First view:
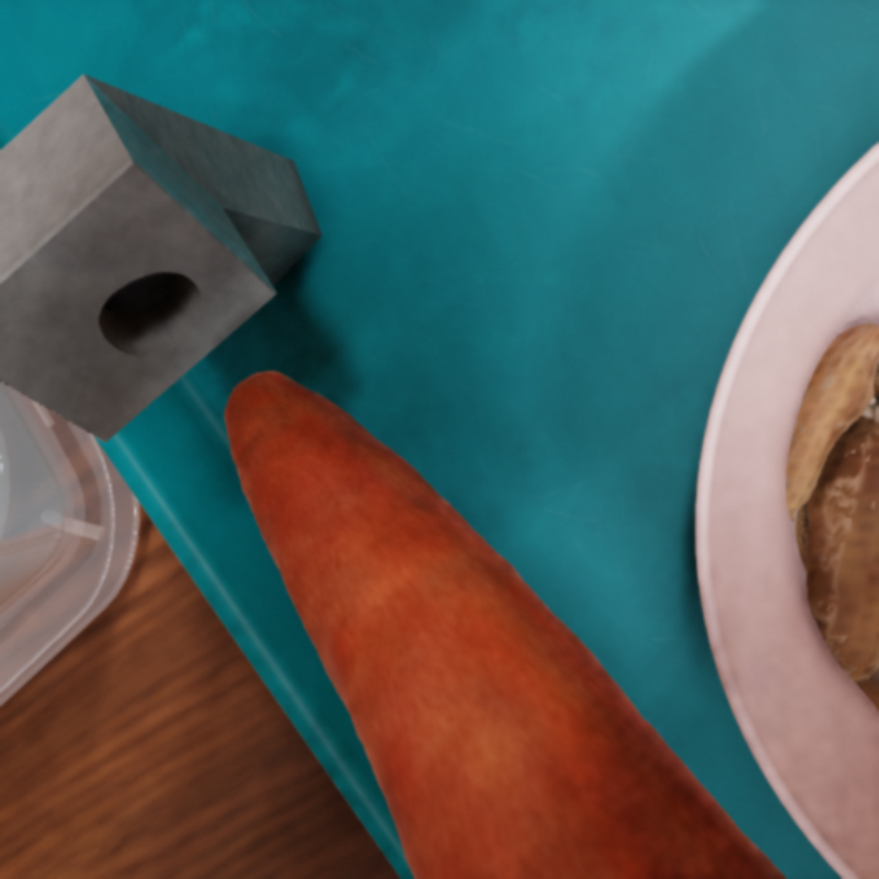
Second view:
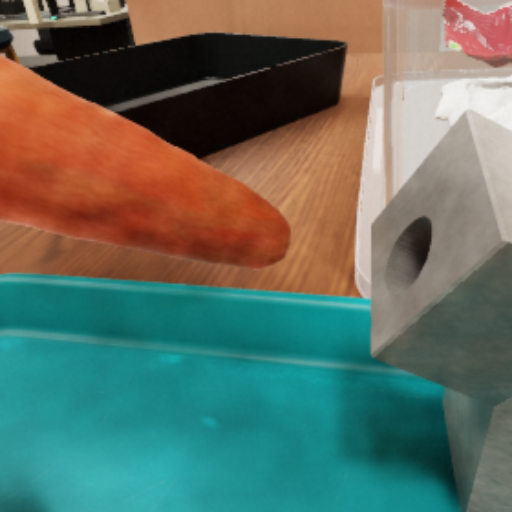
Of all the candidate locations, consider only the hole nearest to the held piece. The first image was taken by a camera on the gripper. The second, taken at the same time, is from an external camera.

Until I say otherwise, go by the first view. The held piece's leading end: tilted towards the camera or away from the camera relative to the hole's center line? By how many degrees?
4° away
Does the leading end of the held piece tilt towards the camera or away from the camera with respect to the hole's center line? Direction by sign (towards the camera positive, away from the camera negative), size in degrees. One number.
-4
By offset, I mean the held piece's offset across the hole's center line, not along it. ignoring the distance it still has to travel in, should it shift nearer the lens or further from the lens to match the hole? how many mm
nearer the lens, 1.7 mm
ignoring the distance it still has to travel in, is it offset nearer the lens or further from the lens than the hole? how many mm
further from the lens, 1.7 mm
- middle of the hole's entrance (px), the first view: (152, 314)
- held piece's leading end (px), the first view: (251, 387)
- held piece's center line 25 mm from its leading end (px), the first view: (334, 517)
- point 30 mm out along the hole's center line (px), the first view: (227, 464)
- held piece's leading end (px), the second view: (289, 249)
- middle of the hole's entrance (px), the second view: (407, 255)
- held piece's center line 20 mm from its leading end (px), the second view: (166, 196)
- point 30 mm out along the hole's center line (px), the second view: (239, 180)
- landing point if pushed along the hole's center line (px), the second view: (395, 294)
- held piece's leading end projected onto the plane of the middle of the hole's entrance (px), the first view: (203, 301)
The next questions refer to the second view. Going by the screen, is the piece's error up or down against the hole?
The error is down on the screen.
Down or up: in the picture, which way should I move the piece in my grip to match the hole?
up
